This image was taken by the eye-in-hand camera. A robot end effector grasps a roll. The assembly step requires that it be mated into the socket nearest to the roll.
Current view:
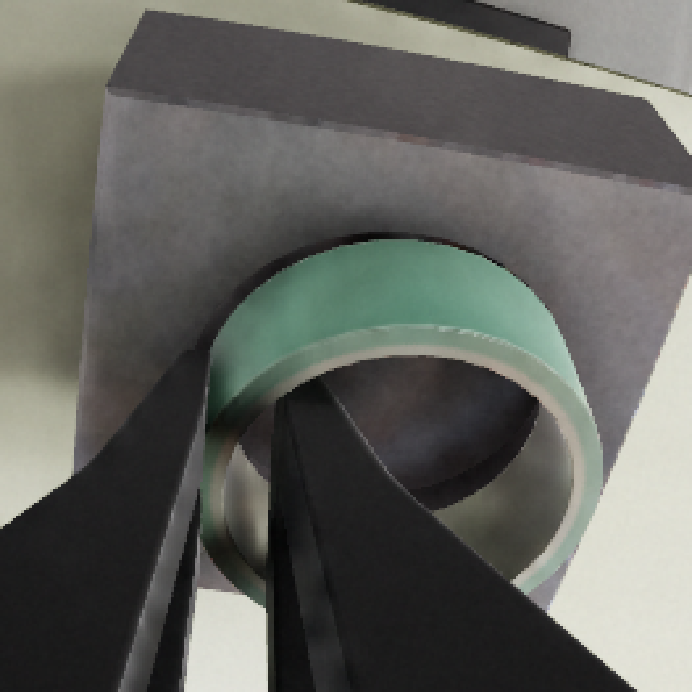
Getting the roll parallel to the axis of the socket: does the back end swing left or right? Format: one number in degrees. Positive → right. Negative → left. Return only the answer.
-1
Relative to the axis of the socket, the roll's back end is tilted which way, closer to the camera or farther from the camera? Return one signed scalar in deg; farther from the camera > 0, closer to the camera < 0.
1
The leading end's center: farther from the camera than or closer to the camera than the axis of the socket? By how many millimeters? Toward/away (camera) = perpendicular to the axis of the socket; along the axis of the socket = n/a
closer, 2 mm
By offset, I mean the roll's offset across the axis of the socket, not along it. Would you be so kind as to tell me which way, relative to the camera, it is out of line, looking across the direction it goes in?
Toward the camera
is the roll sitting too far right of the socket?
yes
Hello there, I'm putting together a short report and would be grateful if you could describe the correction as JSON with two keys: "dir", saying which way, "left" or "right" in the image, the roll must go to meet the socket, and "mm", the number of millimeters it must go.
{"dir": "left", "mm": 1}
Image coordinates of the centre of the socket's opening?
(379, 404)
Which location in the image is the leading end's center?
(387, 403)
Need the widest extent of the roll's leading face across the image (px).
370 px
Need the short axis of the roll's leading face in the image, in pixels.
297 px
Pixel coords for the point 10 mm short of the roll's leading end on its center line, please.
(394, 458)
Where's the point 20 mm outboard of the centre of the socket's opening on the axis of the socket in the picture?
(388, 517)
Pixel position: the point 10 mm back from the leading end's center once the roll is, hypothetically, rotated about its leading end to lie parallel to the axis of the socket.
(392, 458)
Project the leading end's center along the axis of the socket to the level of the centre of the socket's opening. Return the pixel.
(385, 387)
